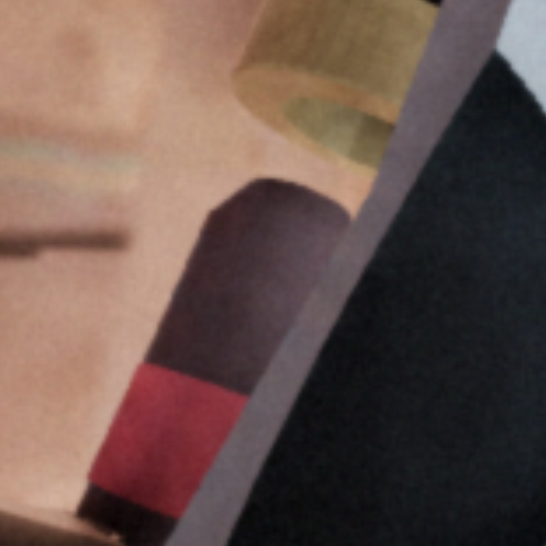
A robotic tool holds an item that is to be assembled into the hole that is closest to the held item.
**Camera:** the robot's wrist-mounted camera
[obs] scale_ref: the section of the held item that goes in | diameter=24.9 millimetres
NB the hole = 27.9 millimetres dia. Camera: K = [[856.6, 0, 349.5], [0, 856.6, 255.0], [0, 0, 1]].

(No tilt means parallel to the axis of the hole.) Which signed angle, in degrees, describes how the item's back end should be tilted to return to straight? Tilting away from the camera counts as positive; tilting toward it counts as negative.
+5.3°
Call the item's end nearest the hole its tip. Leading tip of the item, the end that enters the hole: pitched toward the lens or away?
Away
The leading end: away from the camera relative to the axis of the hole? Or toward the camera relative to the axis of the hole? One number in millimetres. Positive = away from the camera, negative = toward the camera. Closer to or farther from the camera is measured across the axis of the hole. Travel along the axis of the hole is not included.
-1.9
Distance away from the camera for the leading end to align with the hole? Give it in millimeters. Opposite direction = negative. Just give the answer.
1.9
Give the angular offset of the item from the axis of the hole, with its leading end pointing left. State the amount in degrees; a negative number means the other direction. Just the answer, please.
2.2
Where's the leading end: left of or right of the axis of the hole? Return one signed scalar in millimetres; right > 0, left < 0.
-5.5
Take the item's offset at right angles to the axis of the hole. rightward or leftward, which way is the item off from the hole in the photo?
leftward
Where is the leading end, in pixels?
x=301, y=201
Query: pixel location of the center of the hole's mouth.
x=365, y=141
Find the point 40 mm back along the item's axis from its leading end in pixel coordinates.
x=203, y=462
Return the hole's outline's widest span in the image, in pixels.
185 px
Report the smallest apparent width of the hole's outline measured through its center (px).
50 px
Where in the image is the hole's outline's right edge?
x=450, y=177
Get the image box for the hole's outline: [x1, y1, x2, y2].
[279, 97, 450, 180]
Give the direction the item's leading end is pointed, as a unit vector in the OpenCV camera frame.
[0.32, -0.92, 0.23]
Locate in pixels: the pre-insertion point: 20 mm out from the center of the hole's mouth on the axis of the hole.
x=316, y=261
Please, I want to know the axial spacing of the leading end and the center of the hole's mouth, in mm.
12.7 mm
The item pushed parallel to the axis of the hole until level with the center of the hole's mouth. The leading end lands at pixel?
x=332, y=124
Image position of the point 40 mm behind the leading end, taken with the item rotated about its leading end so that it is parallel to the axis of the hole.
x=194, y=456
